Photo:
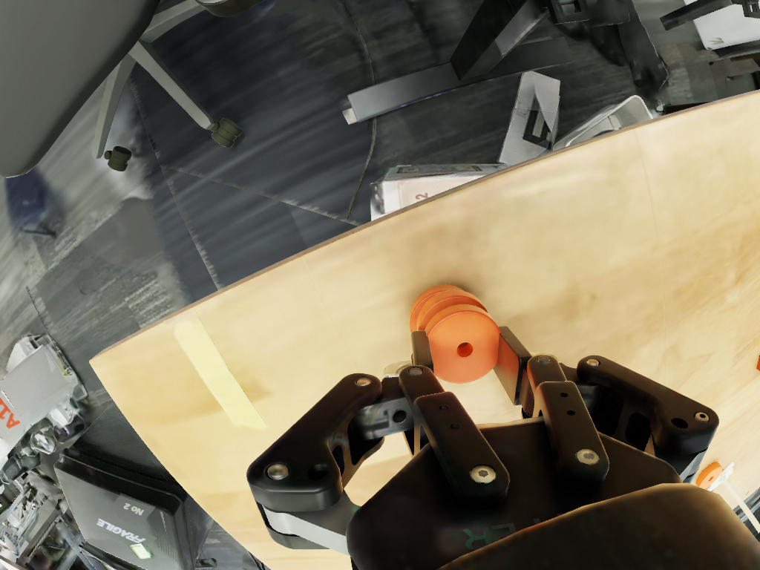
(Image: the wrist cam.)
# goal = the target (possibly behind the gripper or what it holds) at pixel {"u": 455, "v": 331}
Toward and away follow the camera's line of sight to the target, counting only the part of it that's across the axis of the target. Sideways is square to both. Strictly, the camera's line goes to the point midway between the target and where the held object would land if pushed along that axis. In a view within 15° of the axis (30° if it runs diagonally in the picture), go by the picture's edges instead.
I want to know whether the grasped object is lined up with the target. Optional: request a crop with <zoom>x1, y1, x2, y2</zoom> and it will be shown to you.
<zoom>380, 250, 520, 390</zoom>
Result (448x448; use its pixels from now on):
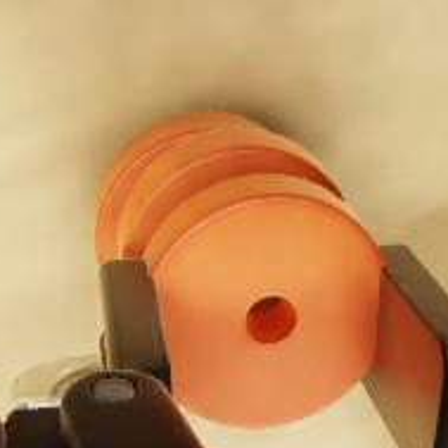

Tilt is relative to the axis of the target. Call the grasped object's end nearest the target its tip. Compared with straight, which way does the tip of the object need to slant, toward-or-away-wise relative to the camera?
Toward the camera

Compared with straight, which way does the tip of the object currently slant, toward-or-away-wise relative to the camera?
Away from the camera

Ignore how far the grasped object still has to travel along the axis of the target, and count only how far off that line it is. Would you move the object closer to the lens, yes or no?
Yes

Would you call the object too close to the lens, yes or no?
No

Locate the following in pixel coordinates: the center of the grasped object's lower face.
(256, 289)

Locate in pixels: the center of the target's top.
(241, 261)

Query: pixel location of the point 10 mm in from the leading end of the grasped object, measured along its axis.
(268, 318)

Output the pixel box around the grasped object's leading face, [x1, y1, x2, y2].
[133, 171, 374, 397]

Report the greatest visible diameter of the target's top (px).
240 px

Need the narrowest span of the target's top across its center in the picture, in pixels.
212 px

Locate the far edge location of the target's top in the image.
(279, 356)

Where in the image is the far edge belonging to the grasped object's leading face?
(294, 387)

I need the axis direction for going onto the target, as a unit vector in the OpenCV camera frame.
[0.02, -0.31, 0.95]

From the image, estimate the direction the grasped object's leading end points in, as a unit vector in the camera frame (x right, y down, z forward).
[0.03, -0.26, 0.96]

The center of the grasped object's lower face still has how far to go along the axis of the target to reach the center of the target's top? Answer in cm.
0.61 cm

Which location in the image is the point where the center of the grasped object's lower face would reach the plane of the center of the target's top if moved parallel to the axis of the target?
(249, 271)
